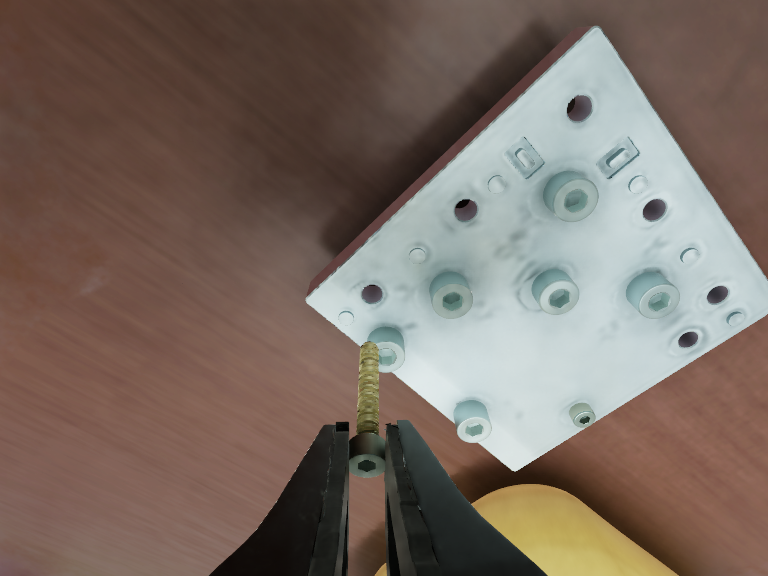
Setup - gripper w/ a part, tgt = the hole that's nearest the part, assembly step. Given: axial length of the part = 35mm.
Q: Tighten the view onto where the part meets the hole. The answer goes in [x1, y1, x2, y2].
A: [260, 250, 510, 500]
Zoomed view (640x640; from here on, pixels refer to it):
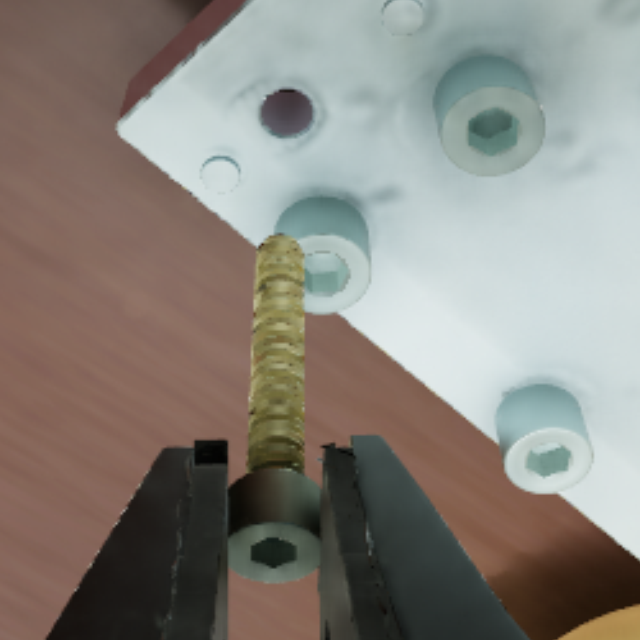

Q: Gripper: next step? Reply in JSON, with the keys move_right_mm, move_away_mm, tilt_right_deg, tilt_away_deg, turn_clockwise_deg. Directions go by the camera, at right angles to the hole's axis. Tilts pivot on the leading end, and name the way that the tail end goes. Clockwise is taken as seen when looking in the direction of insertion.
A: {"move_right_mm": 0.4, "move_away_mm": 0.2, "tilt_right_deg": 0, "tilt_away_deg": -8, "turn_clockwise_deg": 0}

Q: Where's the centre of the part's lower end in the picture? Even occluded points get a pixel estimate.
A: (280, 246)

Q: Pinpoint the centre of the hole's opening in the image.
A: (287, 113)

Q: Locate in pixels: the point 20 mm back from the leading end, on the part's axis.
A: (277, 401)

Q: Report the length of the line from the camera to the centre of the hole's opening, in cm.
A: 14.7 cm

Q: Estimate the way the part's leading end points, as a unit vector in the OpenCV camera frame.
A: [-0.01, -0.58, 0.81]

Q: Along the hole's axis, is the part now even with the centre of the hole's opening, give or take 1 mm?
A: No

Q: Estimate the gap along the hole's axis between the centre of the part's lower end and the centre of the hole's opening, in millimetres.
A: 29

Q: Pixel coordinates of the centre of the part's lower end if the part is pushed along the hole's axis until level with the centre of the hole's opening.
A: (283, 111)
